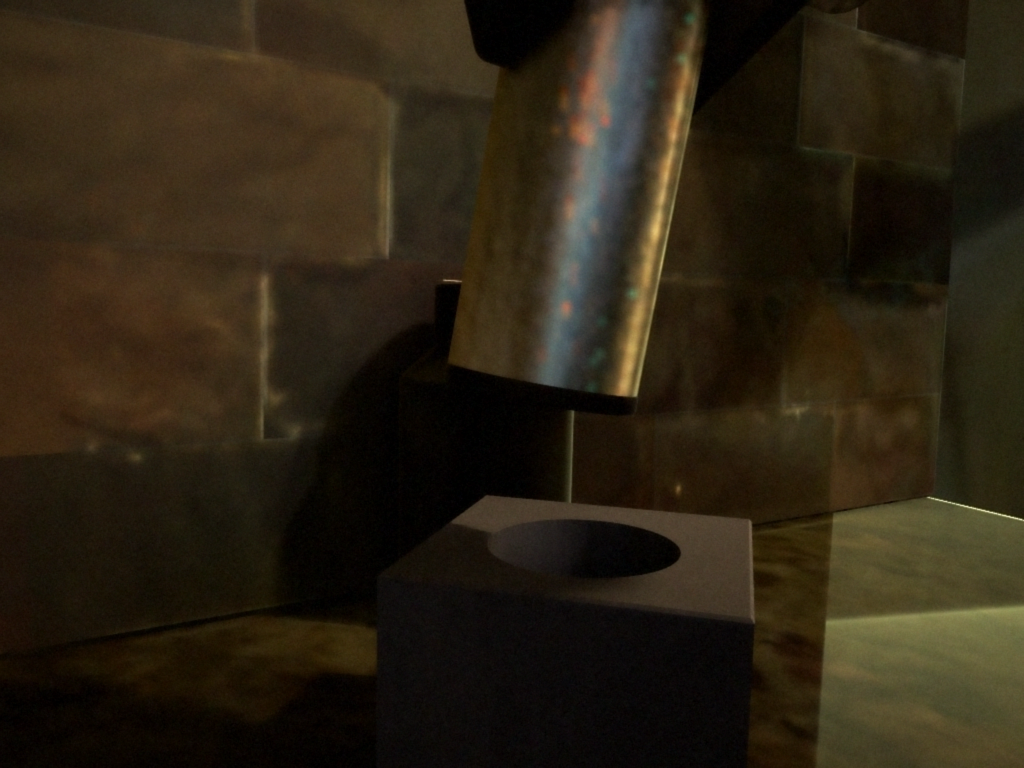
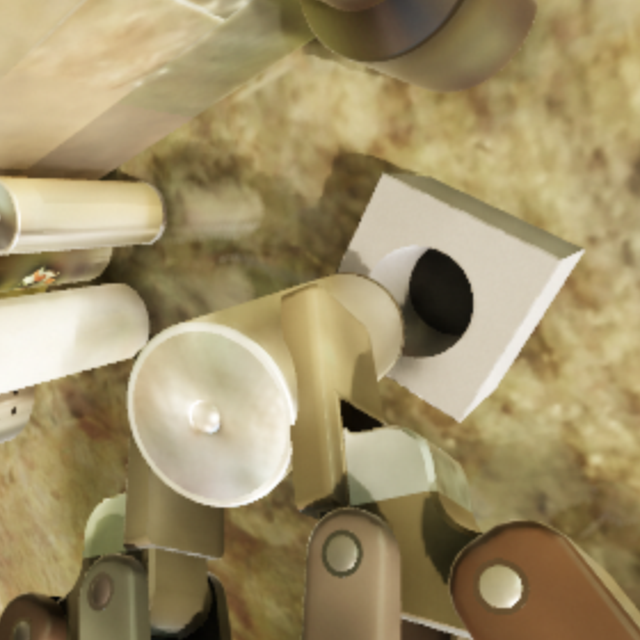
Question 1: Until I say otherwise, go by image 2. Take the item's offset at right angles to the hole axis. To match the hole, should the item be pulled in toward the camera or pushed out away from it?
Pulled in
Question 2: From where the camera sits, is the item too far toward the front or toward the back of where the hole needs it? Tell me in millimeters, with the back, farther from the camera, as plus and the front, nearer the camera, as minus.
+10.4 mm
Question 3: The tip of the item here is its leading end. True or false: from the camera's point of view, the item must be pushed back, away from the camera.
False
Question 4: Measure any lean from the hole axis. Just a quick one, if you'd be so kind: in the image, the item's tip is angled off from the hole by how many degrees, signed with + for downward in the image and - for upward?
-3°
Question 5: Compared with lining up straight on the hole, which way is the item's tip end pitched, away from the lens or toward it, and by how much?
Away from the lens, 8°
